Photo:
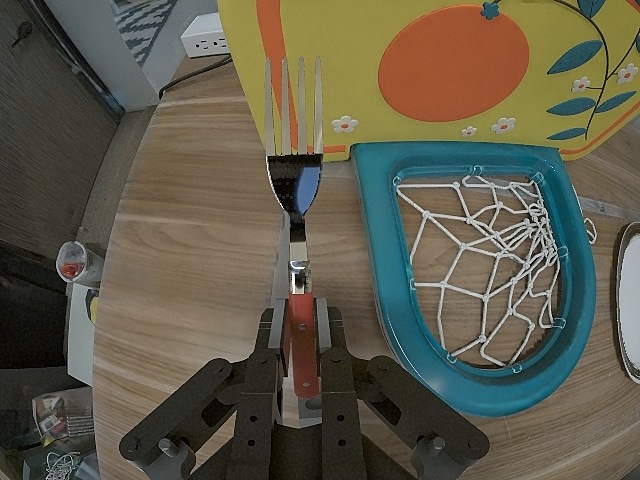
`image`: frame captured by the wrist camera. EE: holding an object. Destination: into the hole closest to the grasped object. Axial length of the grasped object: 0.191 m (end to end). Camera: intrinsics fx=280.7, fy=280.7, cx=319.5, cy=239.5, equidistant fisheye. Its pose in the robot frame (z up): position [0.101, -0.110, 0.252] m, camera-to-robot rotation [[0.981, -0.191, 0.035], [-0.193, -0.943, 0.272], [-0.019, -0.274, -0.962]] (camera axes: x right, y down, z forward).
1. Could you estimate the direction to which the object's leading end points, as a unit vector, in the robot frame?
[-0.15, -0.78, -0.61]

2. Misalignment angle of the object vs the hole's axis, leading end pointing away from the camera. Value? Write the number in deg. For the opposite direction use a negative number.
5

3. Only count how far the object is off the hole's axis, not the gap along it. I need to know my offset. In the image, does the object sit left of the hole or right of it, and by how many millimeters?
Left of it, 6.7 mm

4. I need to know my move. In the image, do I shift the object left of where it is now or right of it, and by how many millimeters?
Right of it, 6.7 mm

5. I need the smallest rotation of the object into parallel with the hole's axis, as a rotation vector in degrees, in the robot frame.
[-5, 0, 1]

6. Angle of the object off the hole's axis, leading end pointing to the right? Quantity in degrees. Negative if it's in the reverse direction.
-1

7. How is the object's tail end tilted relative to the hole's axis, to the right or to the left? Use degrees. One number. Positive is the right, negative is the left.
1

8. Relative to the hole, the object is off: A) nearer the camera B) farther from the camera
A

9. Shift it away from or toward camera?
Away

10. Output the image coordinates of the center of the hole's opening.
x=317, y=403

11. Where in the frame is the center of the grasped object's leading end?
x=307, y=395

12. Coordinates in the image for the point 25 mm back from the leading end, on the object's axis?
x=305, y=372

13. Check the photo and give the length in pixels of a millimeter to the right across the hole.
1.4

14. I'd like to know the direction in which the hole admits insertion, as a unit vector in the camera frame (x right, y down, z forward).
[0.04, 0.95, 0.30]

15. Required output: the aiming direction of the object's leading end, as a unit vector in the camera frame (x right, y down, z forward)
[0.01, 0.93, 0.37]

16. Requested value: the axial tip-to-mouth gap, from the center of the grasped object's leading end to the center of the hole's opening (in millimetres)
17.6

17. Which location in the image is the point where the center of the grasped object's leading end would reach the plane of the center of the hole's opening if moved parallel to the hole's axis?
x=309, y=410
